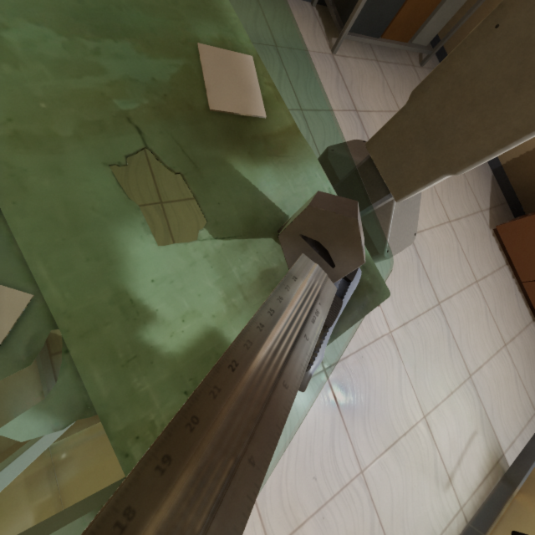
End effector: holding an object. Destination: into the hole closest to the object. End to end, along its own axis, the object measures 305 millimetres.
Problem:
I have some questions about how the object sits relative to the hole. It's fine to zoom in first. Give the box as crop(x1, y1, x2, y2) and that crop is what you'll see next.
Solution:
crop(130, 140, 460, 470)
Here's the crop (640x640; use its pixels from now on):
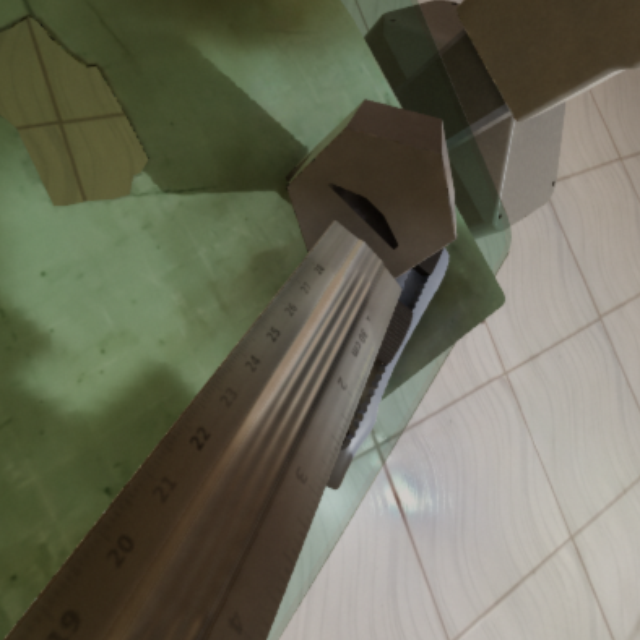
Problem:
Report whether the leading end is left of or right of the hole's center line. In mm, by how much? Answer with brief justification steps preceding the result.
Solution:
Leading end at (370, 253), hole at (368, 212)
Gap along the axis ≈ 27.6 mm
Pushed straight in, it lands at (380, 217)
Its miss has a component of 13.0 px right
Scale that way ≈ 2.73 px/mm
Offset = 13.0 / 2.73 = 4.8 mm
=> Right, 4.8 mm
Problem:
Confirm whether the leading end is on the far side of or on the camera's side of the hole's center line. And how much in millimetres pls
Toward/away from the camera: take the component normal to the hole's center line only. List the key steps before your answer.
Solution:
Leading end at (370, 253), hole at (368, 212)
Gap along the axis ≈ 27.6 mm
Pushed straight in, it lands at (380, 217)
Its miss has a component of 1.8 px away from the camera
Scale that way ≈ 2.41 px/mm
Offset = 1.8 / 2.41 = 0.7 mm
=> Far side, 0.7 mm
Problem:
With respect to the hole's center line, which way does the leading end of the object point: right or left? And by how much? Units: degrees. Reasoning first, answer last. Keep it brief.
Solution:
Leading end at (370, 253)
50 mm back along its center line: (315, 353)
If it were straight, that would be at (341, 360)
The difference has a component of 27.6 px left
At about 4.36 px/mm, that's 27.6 / 4.36 = 6.3 mm
Its back end leans asin(6.3 / 50) = 7° that way, so its leading end points right
=> Right, 7°
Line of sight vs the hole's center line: 26°
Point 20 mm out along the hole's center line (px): (360, 237)
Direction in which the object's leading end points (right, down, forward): [0.44, -0.46, 0.77]
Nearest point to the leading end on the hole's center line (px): (356, 248)
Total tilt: 7°
